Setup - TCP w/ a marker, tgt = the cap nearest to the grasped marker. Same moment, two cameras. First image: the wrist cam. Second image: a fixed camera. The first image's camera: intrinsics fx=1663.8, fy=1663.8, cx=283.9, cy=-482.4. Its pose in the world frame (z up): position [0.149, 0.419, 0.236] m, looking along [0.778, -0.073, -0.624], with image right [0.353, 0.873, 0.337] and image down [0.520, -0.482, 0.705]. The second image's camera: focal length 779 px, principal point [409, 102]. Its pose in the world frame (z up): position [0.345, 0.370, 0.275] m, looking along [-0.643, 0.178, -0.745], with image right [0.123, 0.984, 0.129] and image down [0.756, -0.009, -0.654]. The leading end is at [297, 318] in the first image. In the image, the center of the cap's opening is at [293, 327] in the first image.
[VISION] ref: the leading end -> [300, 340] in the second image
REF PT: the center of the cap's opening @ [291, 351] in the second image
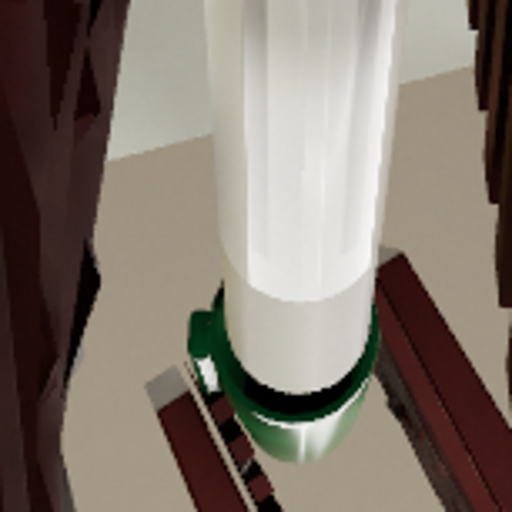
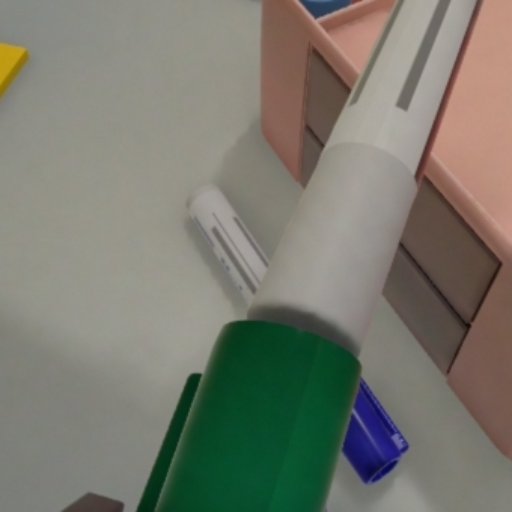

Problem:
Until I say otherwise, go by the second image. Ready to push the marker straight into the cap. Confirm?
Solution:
No. Tilt the marker's back end 5° left and 8° to the near side, pivoting on its leading end. Shift the marker 1 mm left. Then push it straight in.
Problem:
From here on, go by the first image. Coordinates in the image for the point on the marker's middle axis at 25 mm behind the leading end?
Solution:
[300, 210]
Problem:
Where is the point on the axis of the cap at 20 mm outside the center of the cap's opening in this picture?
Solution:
[290, 284]
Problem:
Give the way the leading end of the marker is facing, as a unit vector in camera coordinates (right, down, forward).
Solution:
[0.00, 0.70, 0.72]
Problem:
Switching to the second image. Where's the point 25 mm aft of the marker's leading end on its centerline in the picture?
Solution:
[369, 173]
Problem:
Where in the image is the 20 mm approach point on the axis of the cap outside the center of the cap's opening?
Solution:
[340, 194]
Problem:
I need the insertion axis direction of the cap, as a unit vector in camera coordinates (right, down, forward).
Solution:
[-0.21, 0.78, -0.59]
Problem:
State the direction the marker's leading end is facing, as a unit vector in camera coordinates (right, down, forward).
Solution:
[-0.27, 0.67, -0.69]
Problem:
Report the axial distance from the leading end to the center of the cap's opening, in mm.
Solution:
2
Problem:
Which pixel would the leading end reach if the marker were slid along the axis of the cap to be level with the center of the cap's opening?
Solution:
[296, 354]
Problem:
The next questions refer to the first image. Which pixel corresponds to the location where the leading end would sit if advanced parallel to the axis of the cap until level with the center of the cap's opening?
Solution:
[297, 321]
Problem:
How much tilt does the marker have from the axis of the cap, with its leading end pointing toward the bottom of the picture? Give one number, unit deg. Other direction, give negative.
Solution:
9
